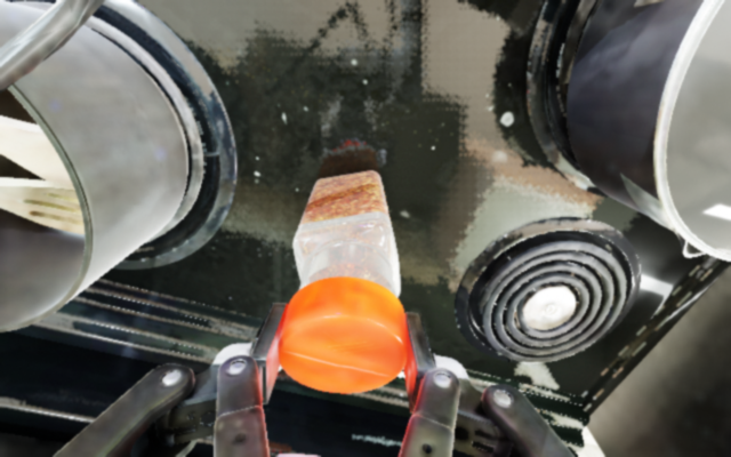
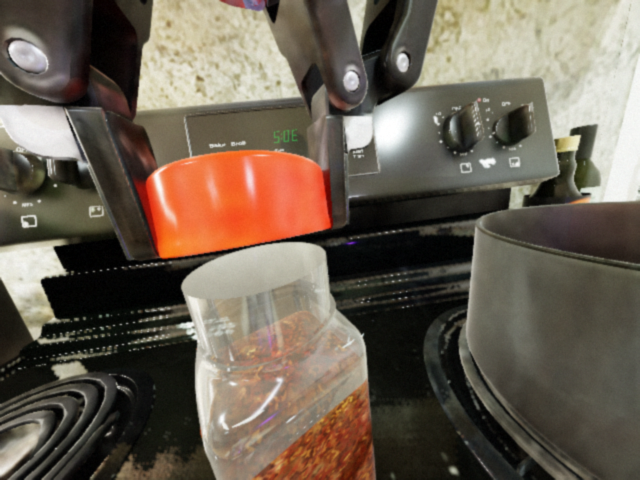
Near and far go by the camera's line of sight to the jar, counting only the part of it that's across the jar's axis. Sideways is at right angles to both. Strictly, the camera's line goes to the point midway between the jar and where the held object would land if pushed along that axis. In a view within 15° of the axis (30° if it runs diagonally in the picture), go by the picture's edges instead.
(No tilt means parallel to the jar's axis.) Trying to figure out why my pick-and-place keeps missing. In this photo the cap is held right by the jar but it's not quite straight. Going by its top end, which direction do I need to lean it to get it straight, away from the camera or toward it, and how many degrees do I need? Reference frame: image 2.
Toward the camera, 11°
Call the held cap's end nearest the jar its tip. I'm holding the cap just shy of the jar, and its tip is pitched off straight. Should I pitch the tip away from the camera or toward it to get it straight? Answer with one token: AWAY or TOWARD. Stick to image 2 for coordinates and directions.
AWAY
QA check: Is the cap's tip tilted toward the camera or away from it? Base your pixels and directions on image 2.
The tip is tilted 11° toward the camera.
